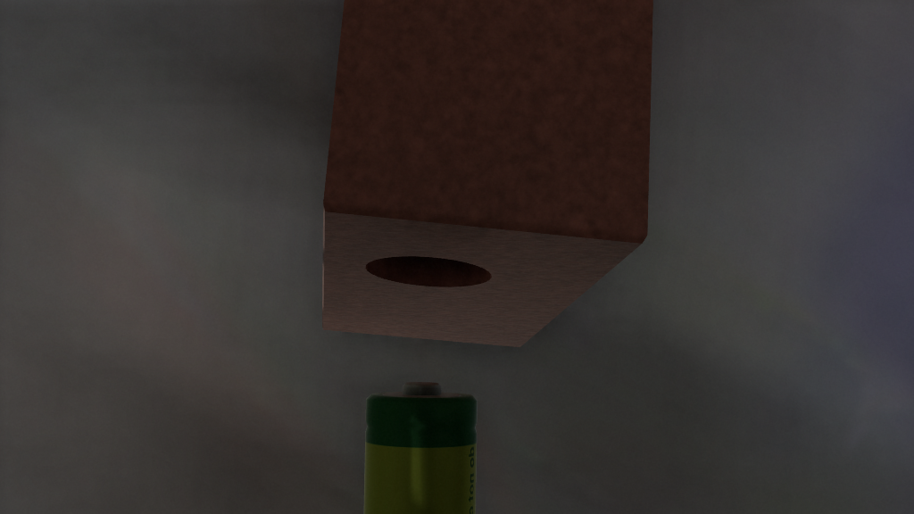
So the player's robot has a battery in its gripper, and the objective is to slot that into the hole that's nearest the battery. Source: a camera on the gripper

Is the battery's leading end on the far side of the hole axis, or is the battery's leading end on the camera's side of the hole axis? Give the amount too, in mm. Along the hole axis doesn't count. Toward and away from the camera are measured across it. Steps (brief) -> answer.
Leading end at [422, 382], hole at [428, 272]
Gap along the axis ≈ 9.4 mm
Pushed straight in, it lands at [429, 284]
Its miss has a component of 11.7 px away from the camera
Scale that way ≈ 2.43 px/mm
Offset = 11.7 / 2.43 = 4.8 mm
Answer: Far side, 4.8 mm

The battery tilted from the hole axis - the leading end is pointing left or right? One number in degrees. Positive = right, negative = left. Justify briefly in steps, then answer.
Leading end at [422, 382]
10 mm back along its center line: [420, 492]
If it were straight, that would be at [413, 493]
The difference has a component of 6.4 px right
At about 10.97 px/mm, that's 6.4 / 10.97 = 0.6 mm
Its tail end leans asin(0.6 / 10) = 3° that way, so its leading end points left
Answer: -3

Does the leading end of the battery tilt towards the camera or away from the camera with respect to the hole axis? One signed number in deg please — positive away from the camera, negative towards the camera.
-11
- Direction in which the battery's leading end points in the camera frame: [0.02, -1.00, 0.06]
